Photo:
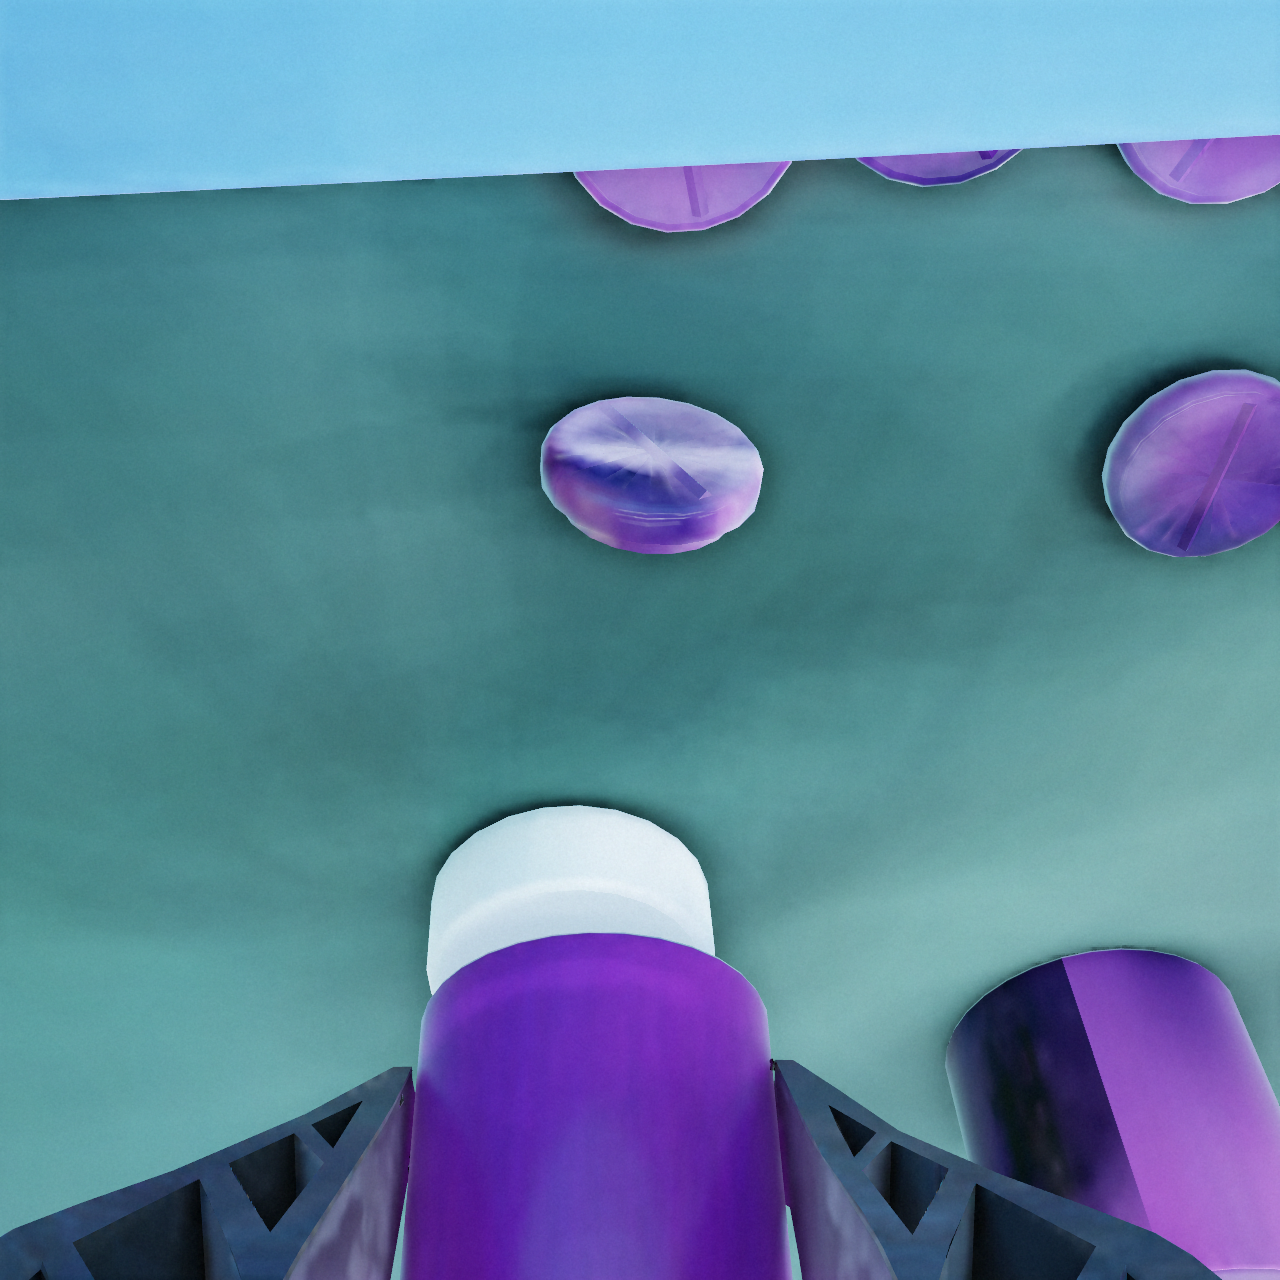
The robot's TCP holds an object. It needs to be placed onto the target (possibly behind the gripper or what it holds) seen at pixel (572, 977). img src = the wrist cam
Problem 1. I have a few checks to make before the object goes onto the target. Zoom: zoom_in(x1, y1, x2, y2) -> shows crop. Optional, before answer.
zoom_in(330, 660, 950, 1280)
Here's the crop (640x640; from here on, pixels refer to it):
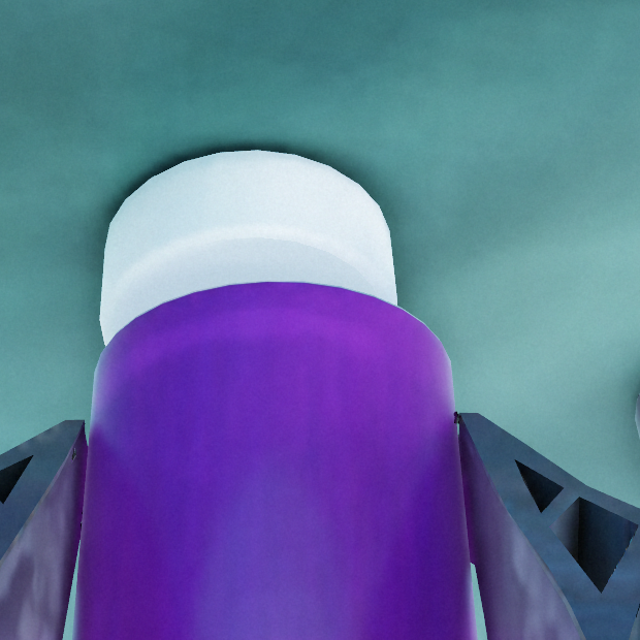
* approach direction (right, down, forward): [-0.05, -0.63, 0.77]
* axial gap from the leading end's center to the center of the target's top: 3 mm
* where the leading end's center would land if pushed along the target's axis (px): x=272, y=351
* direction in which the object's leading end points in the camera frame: [-0.03, -0.71, 0.71]
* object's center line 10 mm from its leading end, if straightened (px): x=277, y=495
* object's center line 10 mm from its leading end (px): x=274, y=503
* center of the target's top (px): x=250, y=327

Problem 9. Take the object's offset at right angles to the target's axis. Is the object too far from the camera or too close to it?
Too far from the camera, by 3 mm.
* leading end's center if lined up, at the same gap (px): x=251, y=356

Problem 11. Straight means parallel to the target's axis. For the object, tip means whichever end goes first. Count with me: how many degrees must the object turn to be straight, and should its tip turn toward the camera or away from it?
6 degrees, away from the camera.
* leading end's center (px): x=273, y=380
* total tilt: 6 degrees
